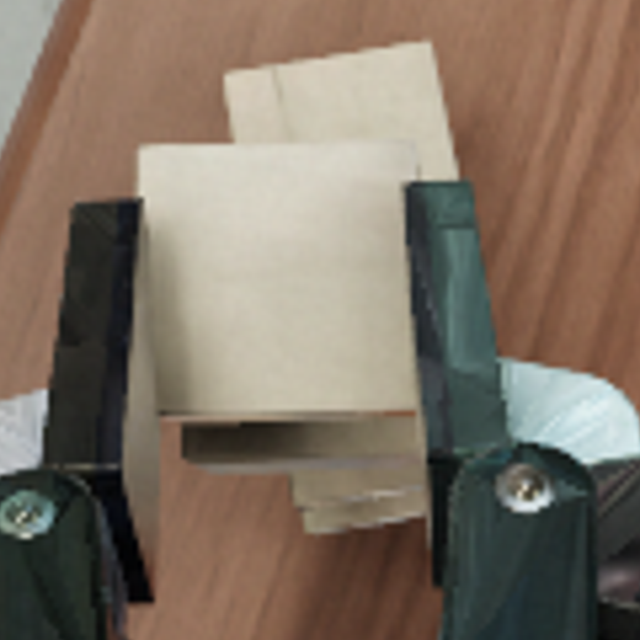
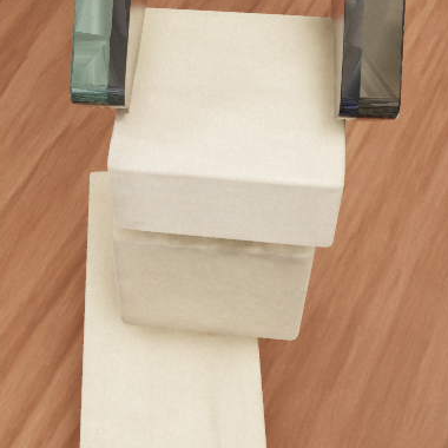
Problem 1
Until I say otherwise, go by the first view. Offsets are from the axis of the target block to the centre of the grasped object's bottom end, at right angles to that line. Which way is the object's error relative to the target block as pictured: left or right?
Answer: Left
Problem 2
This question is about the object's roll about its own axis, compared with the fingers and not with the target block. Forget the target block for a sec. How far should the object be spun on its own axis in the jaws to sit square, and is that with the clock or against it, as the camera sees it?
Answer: 2 degrees against the clock
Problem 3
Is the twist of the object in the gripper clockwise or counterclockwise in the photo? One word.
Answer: clockwise
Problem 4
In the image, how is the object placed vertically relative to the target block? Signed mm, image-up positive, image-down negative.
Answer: +3.3 mm
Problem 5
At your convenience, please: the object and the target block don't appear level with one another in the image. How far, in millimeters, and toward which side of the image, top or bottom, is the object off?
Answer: Toward the top, 3.3 mm
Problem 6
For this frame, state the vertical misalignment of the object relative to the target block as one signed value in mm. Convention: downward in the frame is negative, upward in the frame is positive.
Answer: +3.3 mm
